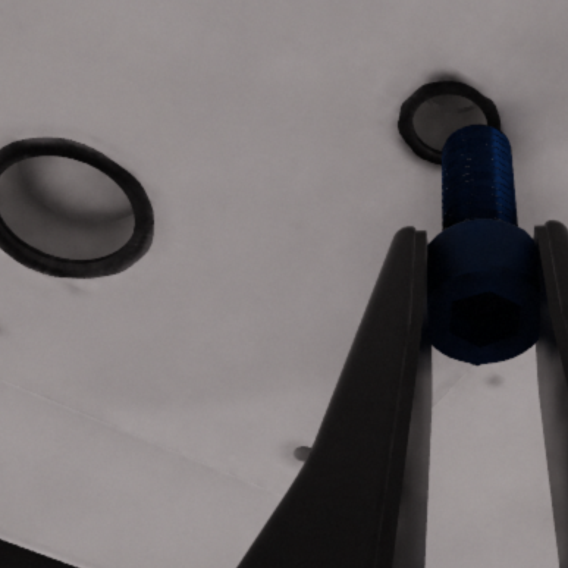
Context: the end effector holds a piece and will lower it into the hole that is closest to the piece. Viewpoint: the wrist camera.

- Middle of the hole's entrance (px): (449, 125)
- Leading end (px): (476, 149)
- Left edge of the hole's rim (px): (412, 122)
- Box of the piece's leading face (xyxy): [441, 121, 511, 177]
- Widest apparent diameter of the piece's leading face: 70 px
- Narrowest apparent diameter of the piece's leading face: 56 px
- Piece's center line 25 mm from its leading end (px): (483, 296)
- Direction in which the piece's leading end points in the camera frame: [-0.07, -0.56, 0.82]
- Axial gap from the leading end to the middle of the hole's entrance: 0.2 cm
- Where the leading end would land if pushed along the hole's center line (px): (477, 141)
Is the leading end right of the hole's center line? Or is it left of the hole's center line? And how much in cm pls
Right, 0.3 cm
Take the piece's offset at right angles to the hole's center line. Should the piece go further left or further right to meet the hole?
left
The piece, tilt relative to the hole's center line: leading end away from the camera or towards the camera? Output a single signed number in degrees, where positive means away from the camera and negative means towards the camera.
0
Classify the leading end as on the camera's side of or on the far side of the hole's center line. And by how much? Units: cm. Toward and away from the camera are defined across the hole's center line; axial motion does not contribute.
Far side, 0.2 cm
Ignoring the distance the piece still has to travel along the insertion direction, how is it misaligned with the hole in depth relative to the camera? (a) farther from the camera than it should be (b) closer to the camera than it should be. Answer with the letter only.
a
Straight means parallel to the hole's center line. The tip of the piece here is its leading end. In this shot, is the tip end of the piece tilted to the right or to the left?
It's tilted to the left.
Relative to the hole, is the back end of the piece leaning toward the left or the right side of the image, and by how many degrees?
Toward the right side, 4 degrees
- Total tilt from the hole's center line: 4°
